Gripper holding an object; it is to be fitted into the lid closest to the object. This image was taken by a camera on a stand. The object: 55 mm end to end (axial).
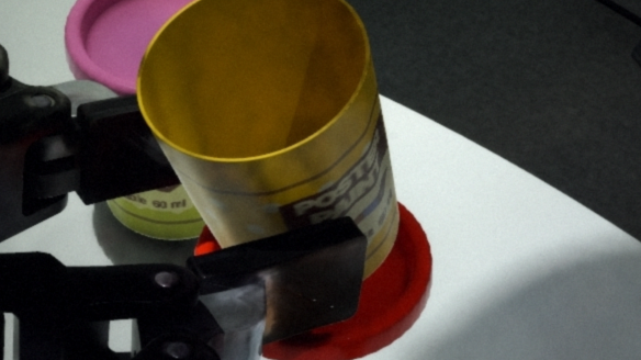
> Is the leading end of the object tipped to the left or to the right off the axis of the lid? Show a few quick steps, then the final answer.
Leading end at (314, 231)
50 mm back along its center line: (259, 84)
If it were straight, that would be at (314, 52)
The difference has a component of 55.2 px to the left
At about 5.1 px/mm, that's 55.2 / 5.1 = 10.8 mm
Its rear end leans asin(10.8 / 50) = 12° that way, so its leading end points to the right
Answer: Right
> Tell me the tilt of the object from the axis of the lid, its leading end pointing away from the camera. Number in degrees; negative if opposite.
9
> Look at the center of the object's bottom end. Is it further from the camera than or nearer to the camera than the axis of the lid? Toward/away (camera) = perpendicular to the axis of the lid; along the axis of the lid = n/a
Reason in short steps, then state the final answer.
Leading end at (314, 231), lid at (313, 255)
Gap along the axis ≈ 6.6 mm
Pushed straight in, it lands at (314, 253)
Its miss has a component of 2.3 px further from the camera
Scale that way ≈ 3.34 px/mm
Offset = 2.3 / 3.34 = 0.7 mm
Answer: Further
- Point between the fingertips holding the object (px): (303, 185)
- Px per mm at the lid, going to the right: 4.7
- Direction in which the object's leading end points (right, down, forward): [0.18, 0.61, 0.77]
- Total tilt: 15°
